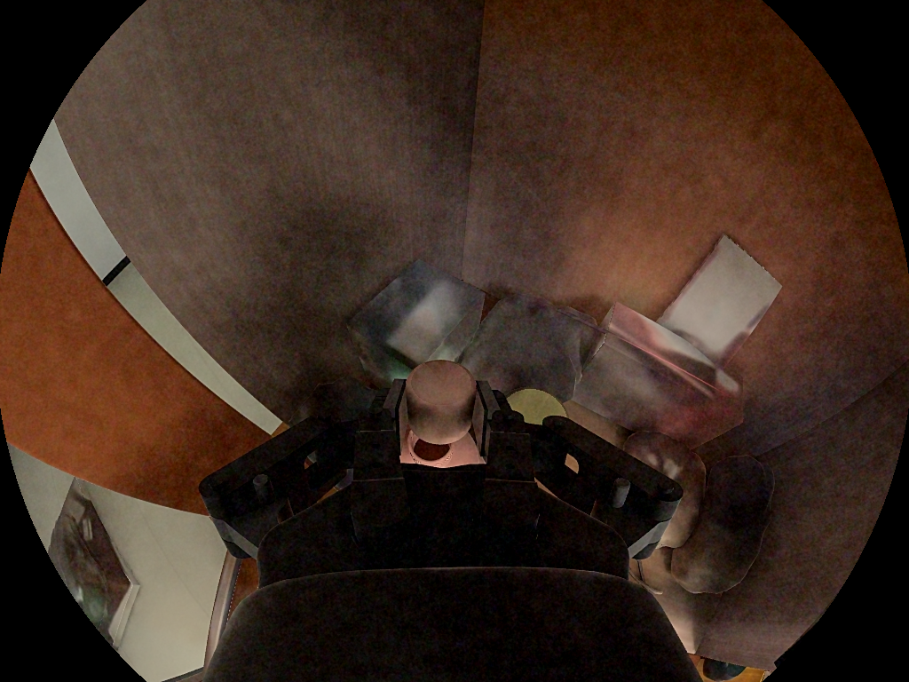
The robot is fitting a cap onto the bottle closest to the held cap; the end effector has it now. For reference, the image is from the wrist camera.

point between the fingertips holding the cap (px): (440, 402)
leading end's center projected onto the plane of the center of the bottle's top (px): (439, 436)
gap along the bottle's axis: 37 mm
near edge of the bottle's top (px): (431, 464)
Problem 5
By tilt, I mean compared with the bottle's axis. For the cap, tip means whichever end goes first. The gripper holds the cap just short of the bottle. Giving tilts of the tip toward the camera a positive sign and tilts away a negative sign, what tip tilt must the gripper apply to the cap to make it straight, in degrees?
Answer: -17°
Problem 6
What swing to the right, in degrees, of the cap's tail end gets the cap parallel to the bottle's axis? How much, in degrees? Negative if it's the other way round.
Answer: -2
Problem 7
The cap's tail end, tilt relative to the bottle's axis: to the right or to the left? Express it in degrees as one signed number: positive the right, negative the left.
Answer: 2
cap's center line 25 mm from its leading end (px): (441, 385)
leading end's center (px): (439, 417)
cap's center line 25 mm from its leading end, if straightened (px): (440, 398)
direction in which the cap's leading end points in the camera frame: [-0.06, 0.77, 0.64]
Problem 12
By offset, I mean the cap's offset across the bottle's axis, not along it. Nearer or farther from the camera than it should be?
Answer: farther
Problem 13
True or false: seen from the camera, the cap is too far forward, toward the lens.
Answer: False
